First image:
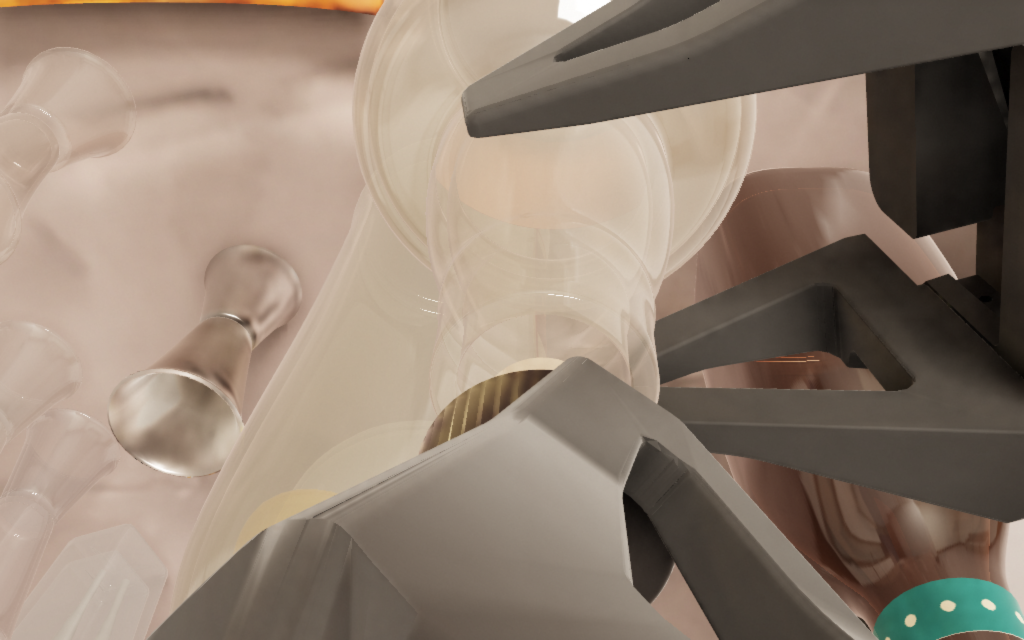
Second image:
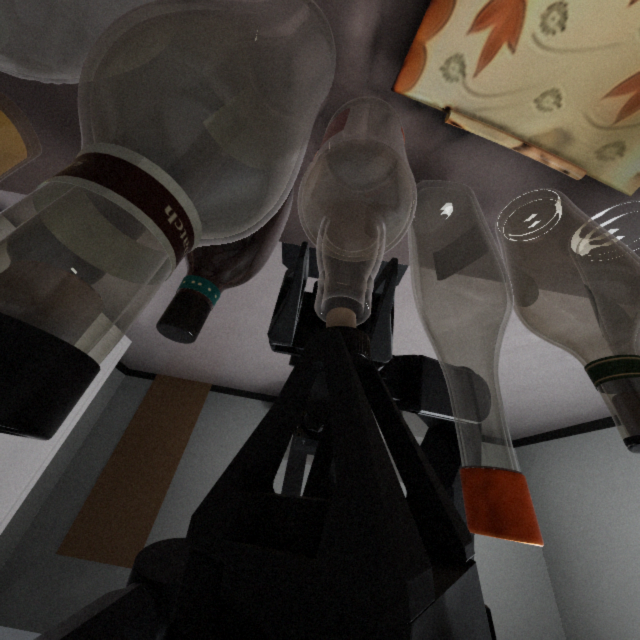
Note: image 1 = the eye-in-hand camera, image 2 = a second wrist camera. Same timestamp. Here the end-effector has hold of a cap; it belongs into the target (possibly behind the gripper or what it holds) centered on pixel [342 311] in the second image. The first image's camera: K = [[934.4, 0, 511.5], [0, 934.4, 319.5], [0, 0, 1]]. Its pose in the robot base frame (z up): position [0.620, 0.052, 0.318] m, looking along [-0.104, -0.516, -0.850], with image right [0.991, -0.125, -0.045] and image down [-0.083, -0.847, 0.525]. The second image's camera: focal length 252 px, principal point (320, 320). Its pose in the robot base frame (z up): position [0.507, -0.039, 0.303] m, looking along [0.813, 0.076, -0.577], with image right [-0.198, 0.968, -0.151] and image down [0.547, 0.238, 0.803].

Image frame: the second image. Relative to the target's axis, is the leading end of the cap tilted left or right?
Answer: left

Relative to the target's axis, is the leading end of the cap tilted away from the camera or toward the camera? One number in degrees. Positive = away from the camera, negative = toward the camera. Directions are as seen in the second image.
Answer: -2

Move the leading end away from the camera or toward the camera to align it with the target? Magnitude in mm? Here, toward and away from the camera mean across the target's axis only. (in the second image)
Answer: 0 mm

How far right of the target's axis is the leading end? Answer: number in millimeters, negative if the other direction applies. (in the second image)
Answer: 0

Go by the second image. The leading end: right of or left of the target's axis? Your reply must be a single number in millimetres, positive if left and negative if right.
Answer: 0
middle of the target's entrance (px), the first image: (543, 392)
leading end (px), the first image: (542, 407)
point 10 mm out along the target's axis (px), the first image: (541, 441)
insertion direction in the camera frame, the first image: [0.05, -0.52, 0.85]
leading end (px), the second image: (341, 315)
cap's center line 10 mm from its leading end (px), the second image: (340, 331)
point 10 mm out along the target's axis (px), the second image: (340, 326)
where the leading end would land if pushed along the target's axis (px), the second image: (341, 310)
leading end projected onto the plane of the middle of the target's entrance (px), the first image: (542, 393)
